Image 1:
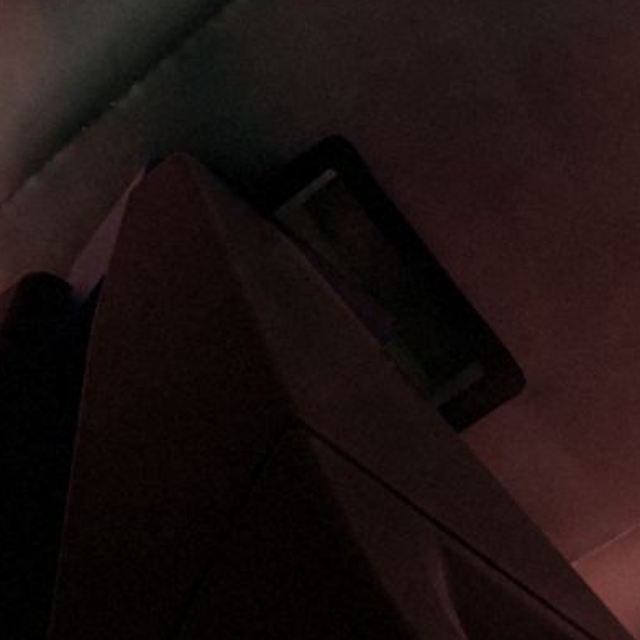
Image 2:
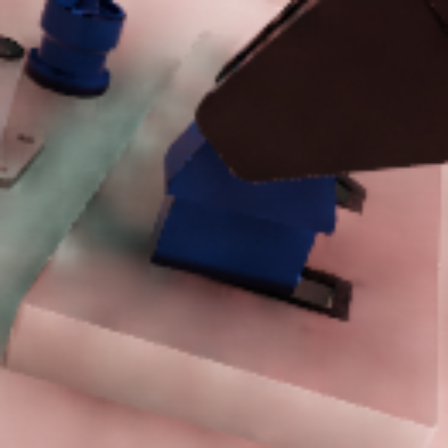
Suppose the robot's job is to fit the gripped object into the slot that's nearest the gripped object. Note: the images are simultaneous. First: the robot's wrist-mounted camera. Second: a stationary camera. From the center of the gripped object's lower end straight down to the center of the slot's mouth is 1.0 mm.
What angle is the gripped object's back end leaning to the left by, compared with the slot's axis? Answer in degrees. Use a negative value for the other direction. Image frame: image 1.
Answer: -0.7
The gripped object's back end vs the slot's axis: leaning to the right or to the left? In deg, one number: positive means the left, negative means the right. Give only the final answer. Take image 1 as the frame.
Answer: -0.7
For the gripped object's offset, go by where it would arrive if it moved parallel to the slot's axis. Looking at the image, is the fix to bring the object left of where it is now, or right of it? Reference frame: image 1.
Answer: The fix is to bring it right.
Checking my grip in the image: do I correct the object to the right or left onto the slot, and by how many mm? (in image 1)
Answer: Right, 7 mm
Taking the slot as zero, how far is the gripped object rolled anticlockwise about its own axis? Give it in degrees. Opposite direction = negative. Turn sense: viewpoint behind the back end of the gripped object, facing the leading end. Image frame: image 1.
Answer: 13.1
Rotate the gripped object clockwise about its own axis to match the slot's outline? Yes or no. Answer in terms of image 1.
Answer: Yes
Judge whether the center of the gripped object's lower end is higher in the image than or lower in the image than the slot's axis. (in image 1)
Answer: Higher
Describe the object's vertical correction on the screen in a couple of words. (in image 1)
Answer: Move it down
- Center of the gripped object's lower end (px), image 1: (283, 276)
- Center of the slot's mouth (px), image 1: (370, 298)
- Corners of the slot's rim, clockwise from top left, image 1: (256, 223), (331, 164), (489, 375), (409, 429)
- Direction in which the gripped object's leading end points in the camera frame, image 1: [0.27, -0.18, 0.94]
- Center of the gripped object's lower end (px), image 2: (221, 267)
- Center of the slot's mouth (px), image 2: (263, 273)
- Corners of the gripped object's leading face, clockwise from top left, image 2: (149, 239), (287, 271), (292, 295), (150, 263)
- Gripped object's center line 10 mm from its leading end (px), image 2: (247, 201)
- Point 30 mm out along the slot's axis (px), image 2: (338, 72)
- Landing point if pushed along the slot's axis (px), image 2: (219, 274)
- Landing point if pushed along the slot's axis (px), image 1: (288, 273)
